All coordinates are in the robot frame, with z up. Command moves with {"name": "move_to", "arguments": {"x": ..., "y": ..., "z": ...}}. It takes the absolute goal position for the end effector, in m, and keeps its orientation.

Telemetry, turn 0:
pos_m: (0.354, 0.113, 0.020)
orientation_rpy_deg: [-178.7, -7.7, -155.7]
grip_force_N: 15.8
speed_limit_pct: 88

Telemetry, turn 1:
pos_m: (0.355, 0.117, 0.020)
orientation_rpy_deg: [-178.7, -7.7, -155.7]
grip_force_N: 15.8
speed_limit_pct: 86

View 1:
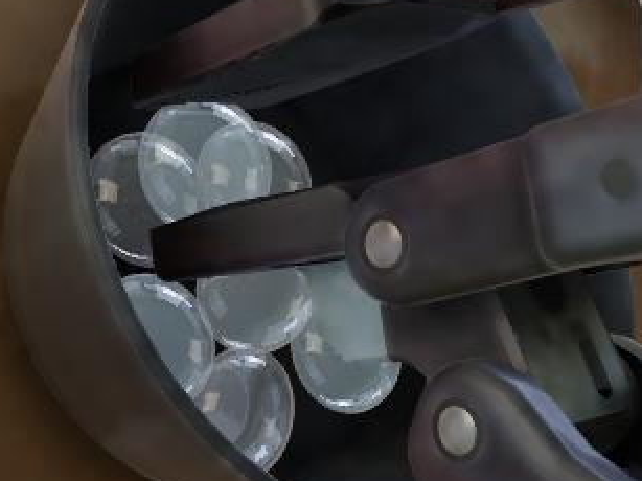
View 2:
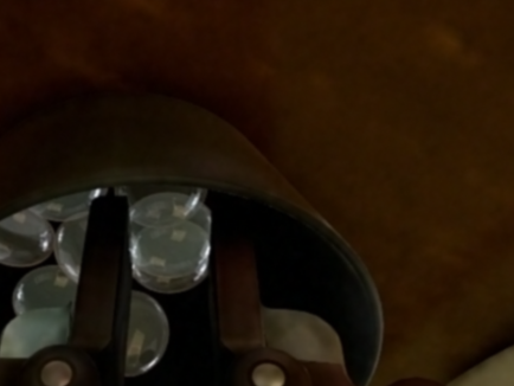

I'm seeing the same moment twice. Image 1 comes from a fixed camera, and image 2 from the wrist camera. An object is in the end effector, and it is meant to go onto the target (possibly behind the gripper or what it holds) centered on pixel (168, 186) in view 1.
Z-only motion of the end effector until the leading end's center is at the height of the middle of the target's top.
{"name": "move_to", "arguments": {"x": 0.355, "y": 0.117, "z": 0.015}}

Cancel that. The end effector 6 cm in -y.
{"name": "move_to", "arguments": {"x": 0.355, "y": 0.057, "z": 0.020}}

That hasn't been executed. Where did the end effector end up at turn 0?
(0.354, 0.113, 0.020)

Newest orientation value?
[-178.7, -7.7, -155.7]
